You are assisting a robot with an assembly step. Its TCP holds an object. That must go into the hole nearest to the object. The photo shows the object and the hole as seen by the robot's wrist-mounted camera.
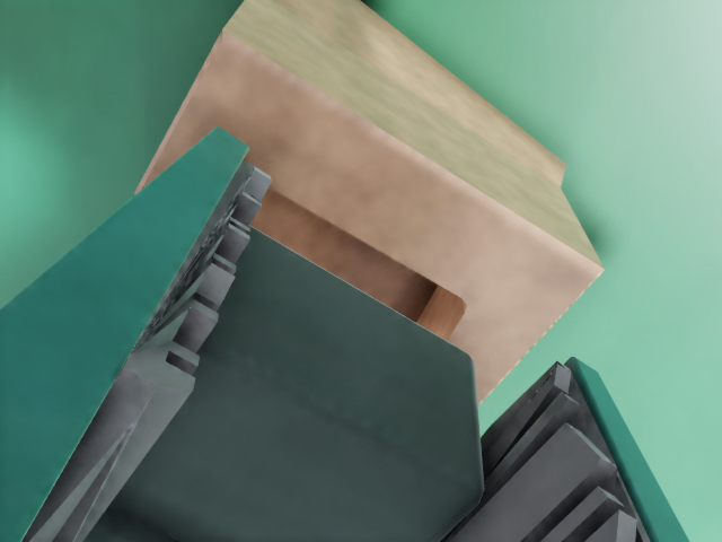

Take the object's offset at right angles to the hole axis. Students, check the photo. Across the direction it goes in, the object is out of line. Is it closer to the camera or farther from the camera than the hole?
Closer
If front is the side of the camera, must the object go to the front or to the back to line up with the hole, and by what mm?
To the back, 3.7 mm.
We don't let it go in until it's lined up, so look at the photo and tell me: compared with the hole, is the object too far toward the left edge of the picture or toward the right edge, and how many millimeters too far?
Toward the left edge, 0.7 mm
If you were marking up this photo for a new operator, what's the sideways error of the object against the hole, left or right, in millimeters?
Left, 0.7 mm
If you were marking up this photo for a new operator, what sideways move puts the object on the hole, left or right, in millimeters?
Right, 0.7 mm
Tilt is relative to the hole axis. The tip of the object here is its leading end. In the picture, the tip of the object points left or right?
right
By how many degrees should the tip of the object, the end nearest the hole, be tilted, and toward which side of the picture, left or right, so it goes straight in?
4° to the left
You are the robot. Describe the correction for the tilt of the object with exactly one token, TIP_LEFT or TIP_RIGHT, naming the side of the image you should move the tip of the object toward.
TIP_LEFT
